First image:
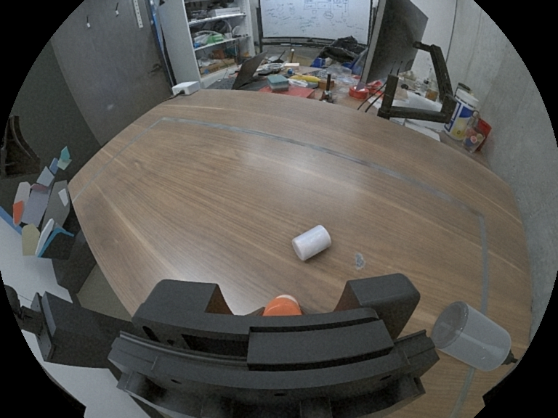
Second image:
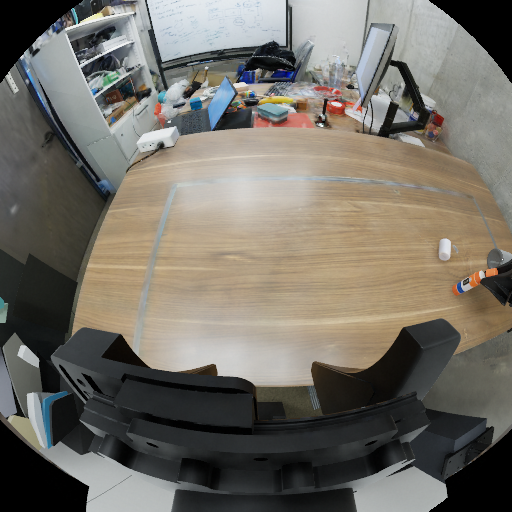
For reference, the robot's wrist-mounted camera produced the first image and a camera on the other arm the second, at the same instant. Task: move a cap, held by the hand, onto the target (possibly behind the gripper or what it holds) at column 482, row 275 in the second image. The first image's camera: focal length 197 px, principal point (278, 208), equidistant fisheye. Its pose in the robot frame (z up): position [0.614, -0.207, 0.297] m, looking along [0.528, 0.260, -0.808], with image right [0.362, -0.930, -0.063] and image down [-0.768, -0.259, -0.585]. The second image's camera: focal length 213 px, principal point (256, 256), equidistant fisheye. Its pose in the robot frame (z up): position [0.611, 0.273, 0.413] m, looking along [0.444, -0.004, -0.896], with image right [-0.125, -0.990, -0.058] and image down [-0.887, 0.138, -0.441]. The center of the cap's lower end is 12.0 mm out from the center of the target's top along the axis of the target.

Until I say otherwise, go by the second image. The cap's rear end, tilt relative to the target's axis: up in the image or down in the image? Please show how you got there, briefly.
Bottom at (487, 276)
20 mm back along its center line: (495, 274)
If it were straight, that would be at (494, 272)
The difference has a component of 2.8 px down in the image
At about 0.48 px/mm, that's 2.8 / 0.48 = 5.8 mm
Its rear end leans asin(5.8 / 20) = 17° that way, so its bottom points up in the image
Answer: Down
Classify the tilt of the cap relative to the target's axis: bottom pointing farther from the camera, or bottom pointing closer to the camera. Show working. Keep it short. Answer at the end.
If it were straight, the cap would be seen about 60° from end-on
It's seen about 70° from end-on
Its rear end leans 70 - 60 = 10° farther from the camera, so its bottom points closer to the camera
Answer: Closer
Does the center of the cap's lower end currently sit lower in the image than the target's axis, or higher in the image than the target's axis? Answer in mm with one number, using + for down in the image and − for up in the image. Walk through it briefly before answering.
Bottom at (487, 276), target at (482, 275)
Gap along the axis ≈ 12.0 mm
Pushed straight on, it lands at (483, 278)
Its miss has a component of 3.1 px down in the image
Scale that way ≈ 0.46 px/mm
Offset = 3.1 / 0.46 = 6.7 mm
Answer: 6.7
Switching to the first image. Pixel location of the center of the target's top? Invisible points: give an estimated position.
(284, 307)
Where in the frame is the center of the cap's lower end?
(282, 314)
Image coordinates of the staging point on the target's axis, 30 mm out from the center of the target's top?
(283, 302)
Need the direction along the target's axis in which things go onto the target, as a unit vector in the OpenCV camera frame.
[0.06, 0.59, 0.81]
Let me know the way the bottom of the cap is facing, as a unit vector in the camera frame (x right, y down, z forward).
[0.02, 0.29, 0.96]
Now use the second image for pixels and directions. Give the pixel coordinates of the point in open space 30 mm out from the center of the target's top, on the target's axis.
(492, 269)
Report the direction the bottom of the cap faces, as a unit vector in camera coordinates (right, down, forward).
[-0.14, 0.18, 0.97]
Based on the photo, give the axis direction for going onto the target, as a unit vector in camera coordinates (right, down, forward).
[0.06, 0.44, 0.90]
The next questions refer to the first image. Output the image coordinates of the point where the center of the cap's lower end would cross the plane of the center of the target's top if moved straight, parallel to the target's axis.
(283, 315)
